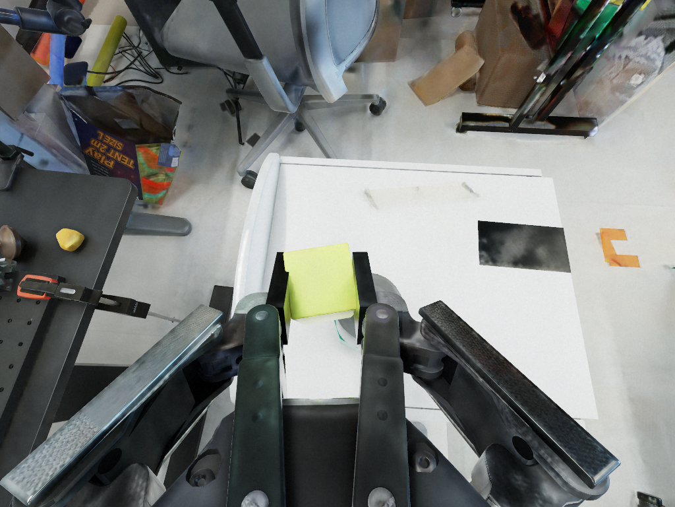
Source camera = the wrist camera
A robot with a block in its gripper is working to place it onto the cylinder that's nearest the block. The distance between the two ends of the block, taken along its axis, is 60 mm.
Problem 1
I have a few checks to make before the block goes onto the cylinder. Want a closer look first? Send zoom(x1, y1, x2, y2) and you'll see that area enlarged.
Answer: zoom(210, 180, 440, 410)
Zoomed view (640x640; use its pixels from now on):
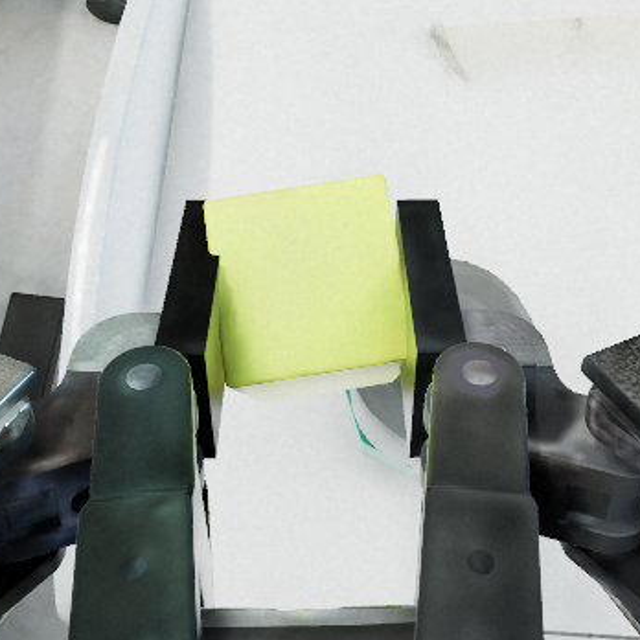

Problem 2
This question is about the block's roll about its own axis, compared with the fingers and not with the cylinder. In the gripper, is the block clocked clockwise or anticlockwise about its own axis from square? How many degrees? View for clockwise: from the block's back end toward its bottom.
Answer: anticlockwise, 8°

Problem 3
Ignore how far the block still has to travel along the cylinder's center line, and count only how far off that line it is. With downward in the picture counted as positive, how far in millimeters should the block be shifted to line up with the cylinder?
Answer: +4.7 mm

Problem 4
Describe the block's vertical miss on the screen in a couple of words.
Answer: Too far up

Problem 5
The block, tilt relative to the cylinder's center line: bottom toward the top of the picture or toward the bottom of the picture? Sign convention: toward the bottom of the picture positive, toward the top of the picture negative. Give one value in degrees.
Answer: -5

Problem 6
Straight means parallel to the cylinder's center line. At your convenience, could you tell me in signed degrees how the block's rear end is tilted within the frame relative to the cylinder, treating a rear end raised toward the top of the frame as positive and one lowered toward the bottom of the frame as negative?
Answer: -5°

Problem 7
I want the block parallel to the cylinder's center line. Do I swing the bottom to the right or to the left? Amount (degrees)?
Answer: right, 1°

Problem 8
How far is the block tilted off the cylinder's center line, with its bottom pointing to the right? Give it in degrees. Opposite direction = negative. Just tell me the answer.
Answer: -1

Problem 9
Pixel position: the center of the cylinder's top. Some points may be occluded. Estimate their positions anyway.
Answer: (442, 353)

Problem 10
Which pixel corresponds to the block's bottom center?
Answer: (317, 324)

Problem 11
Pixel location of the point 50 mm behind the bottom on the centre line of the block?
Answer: (310, 287)

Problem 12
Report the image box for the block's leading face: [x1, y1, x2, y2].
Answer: [242, 248, 394, 403]

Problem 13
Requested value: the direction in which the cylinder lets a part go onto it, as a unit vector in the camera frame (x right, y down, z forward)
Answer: [0.00, 0.34, 0.94]

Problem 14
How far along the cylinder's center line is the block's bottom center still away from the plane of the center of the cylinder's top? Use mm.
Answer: Unclear from nearly end-on: about 0 to 19 mm. A look from the side would help.

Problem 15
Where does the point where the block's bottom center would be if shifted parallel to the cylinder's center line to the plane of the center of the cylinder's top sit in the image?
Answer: (319, 333)

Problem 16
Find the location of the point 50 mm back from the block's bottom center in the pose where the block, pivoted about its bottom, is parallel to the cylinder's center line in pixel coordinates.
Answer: (304, 259)
